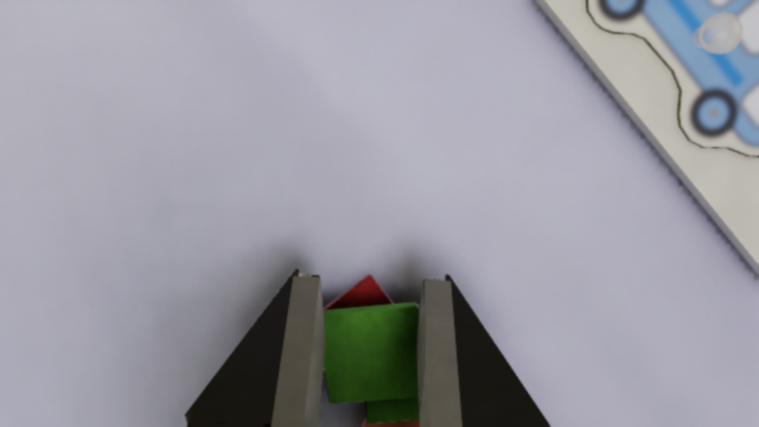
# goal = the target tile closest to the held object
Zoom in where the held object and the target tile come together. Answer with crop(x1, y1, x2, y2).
crop(200, 77, 550, 427)
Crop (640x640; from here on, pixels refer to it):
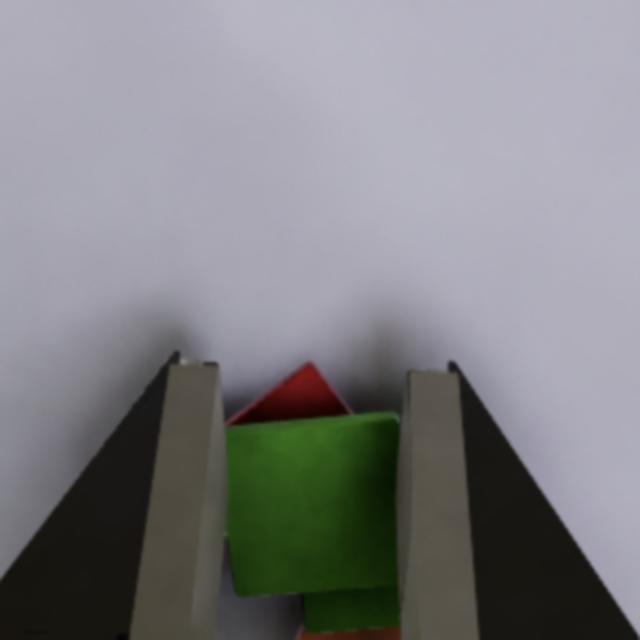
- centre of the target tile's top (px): x=384, y=547
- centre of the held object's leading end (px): x=315, y=500
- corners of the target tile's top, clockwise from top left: x=288, y=470, x=468, y=455, x=478, y=621, x=304, y=636
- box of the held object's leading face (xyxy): [213, 409, 413, 587]
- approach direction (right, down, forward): [-0.02, -0.18, 0.98]
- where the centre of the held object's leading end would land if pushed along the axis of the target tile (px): x=315, y=493
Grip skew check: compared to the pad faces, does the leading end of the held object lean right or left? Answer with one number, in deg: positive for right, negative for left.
0
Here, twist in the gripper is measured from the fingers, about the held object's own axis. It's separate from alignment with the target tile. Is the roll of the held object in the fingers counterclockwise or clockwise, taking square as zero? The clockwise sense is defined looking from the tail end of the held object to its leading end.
counterclockwise
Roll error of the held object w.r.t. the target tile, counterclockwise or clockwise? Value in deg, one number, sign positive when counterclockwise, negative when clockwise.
1
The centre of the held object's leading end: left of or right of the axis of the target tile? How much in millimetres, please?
left, 9.4 mm
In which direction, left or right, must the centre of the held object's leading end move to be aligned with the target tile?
right
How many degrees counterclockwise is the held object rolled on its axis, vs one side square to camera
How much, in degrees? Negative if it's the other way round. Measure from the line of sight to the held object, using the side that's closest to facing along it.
9
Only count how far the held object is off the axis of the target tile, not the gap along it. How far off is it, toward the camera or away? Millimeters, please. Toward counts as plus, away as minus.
+9.2 mm
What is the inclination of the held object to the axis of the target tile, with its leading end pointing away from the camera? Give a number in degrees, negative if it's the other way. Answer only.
-6
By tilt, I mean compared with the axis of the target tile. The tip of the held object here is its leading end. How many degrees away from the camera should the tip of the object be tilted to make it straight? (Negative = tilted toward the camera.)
6°
